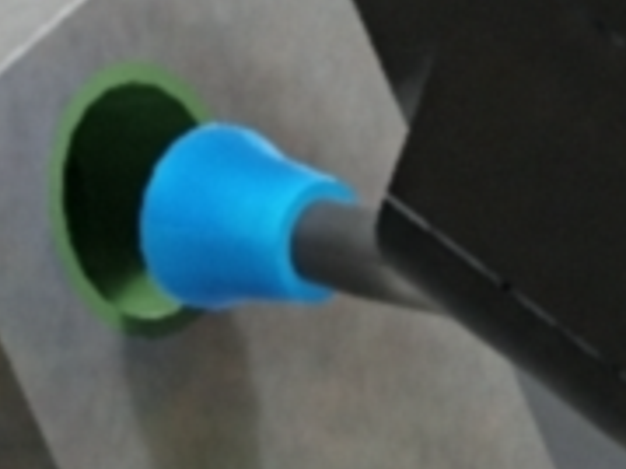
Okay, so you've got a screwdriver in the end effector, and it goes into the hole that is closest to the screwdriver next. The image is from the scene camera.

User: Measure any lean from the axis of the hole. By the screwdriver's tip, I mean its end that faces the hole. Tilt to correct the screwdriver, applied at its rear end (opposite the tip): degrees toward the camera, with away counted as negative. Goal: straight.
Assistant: -4°
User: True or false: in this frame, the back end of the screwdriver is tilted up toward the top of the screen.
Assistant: False
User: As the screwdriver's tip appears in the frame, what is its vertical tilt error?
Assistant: Tip tilted up
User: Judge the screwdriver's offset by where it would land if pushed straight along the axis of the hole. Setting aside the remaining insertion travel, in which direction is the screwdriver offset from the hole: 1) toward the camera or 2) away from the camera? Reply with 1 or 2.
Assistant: 2
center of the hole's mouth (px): x=142, y=199
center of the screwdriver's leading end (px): x=197, y=212
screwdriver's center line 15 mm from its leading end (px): x=334, y=244
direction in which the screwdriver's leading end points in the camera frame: [-0.70, -0.16, 0.69]
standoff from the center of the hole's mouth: 5 mm
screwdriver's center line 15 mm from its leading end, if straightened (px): x=342, y=197
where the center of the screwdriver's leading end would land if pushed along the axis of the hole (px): x=151, y=217
